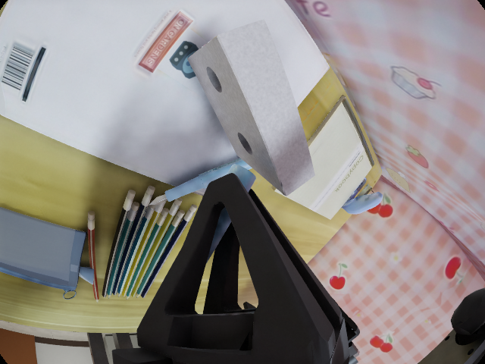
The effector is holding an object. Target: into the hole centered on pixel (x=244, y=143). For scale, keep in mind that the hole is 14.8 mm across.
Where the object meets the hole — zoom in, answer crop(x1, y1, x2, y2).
crop(220, 110, 320, 210)
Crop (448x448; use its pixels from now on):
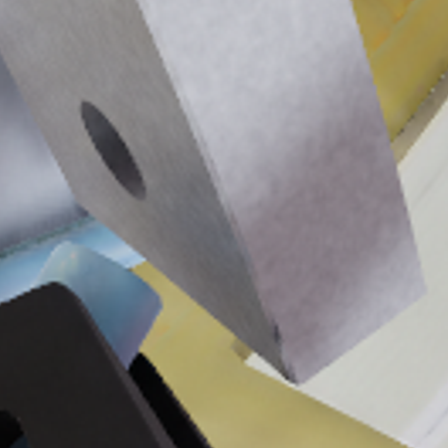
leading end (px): [111, 273]
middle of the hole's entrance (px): [112, 151]
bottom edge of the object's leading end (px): [161, 306]
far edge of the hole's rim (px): [103, 160]
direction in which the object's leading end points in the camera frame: [0.50, -0.85, 0.16]
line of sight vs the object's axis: 78°
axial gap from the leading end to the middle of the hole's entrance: 10.3 mm
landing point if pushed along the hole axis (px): [186, 225]
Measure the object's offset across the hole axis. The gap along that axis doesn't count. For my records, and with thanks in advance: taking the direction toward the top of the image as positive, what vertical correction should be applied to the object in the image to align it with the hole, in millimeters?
+12.2 mm
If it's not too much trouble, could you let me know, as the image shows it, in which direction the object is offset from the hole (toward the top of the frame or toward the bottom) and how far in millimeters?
Toward the bottom of the frame, 12.2 mm
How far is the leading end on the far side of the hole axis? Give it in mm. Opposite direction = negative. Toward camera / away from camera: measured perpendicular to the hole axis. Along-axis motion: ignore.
-11.0
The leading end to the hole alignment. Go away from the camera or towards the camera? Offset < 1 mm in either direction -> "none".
away
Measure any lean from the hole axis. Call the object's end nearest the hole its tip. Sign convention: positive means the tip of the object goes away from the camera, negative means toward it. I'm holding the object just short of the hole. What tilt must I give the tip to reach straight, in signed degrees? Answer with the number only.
-6
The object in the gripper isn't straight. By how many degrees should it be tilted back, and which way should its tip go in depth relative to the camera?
6°, tip toward the camera
